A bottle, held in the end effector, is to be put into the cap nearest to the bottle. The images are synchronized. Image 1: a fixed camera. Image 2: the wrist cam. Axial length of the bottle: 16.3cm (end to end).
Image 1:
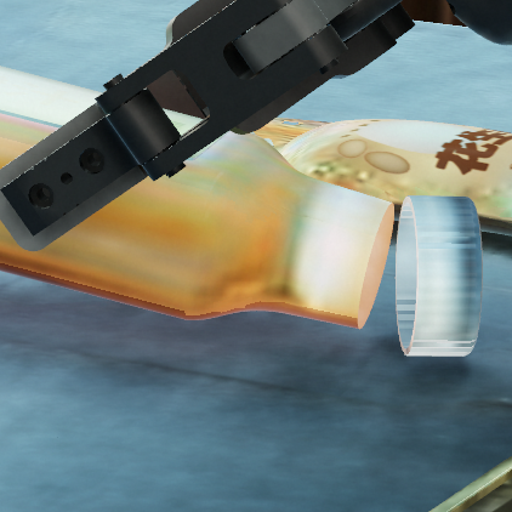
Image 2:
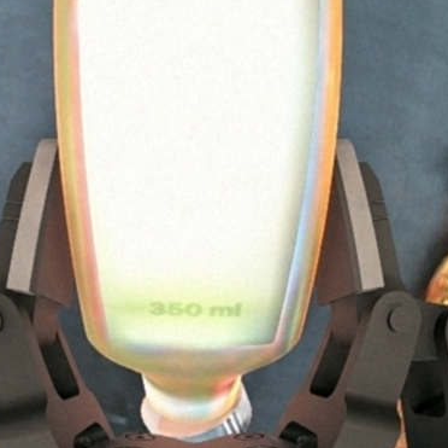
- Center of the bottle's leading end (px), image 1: (376, 265)
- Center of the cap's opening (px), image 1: (406, 275)
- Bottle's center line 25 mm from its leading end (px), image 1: (281, 241)
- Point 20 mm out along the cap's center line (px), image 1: (327, 274)
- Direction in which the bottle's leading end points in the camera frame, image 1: [0.96, 0.25, -0.14]
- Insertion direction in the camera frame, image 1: [0.99, 0.01, 0.13]
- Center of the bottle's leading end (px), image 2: (191, 387)
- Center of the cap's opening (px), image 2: (190, 397)
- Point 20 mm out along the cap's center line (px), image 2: (173, 363)
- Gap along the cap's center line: 7.5 mm
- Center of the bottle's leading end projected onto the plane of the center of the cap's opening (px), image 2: (197, 399)
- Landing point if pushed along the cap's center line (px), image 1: (405, 266)
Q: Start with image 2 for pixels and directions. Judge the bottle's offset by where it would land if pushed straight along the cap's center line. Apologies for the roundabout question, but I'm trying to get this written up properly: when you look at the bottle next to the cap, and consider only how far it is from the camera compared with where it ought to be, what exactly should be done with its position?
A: Move it farther from the camera
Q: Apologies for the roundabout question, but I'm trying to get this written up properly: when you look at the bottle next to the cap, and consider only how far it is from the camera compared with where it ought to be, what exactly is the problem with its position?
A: It's too close to the camera
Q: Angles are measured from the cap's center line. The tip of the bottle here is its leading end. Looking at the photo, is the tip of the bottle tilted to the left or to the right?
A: To the left.
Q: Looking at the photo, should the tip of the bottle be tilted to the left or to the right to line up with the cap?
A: To the right.
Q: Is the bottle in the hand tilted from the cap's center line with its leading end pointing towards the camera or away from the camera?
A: Away
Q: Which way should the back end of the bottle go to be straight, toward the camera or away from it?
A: Away from the camera, by 15.1°.
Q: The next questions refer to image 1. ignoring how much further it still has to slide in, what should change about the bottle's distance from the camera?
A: make it closer
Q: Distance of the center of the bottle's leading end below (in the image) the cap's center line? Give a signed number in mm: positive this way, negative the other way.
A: -2.3
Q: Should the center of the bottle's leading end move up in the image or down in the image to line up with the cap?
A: Down
